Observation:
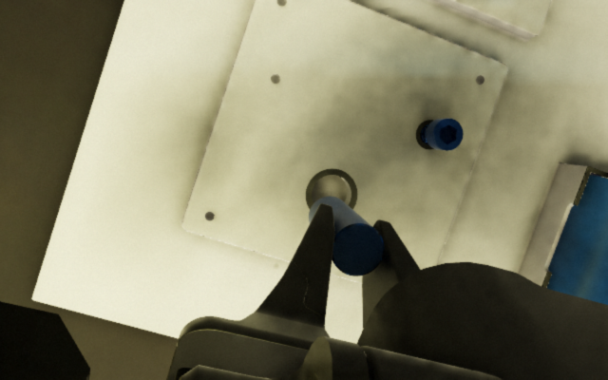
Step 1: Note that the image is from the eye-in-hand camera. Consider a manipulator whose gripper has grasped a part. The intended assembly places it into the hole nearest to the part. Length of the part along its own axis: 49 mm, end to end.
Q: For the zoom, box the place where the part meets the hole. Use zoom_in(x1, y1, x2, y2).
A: zoom_in(260, 150, 380, 270)
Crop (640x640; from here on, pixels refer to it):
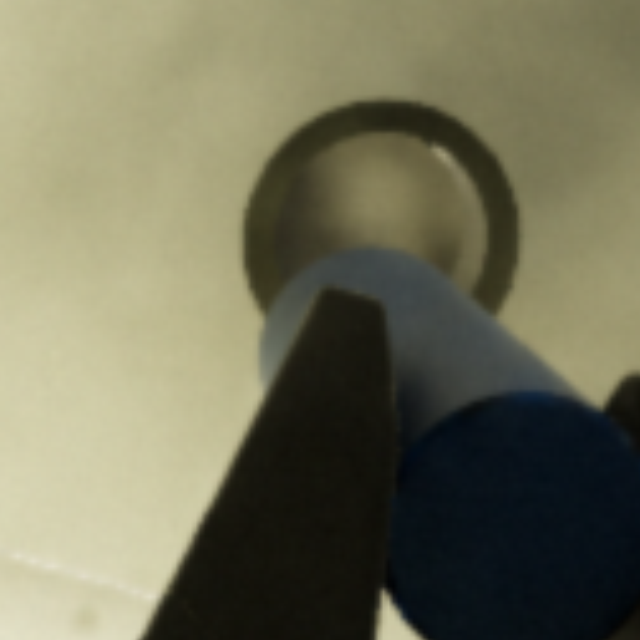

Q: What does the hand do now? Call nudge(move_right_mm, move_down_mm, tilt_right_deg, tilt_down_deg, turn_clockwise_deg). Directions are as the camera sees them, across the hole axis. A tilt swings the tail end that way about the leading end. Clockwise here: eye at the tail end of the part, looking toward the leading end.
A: nudge(4.4, -6.1, 1, -2, 0)
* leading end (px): (366, 354)
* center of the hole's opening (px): (382, 240)
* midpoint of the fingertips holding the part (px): (446, 383)
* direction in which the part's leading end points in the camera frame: [-0.13, -0.15, 0.98]
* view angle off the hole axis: 14°

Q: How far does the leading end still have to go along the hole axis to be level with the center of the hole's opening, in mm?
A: Unclear when looking along the axis: probably 0 to 21 mm. A side view would help.
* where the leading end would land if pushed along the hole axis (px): (326, 319)
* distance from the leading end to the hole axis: 7.5 mm
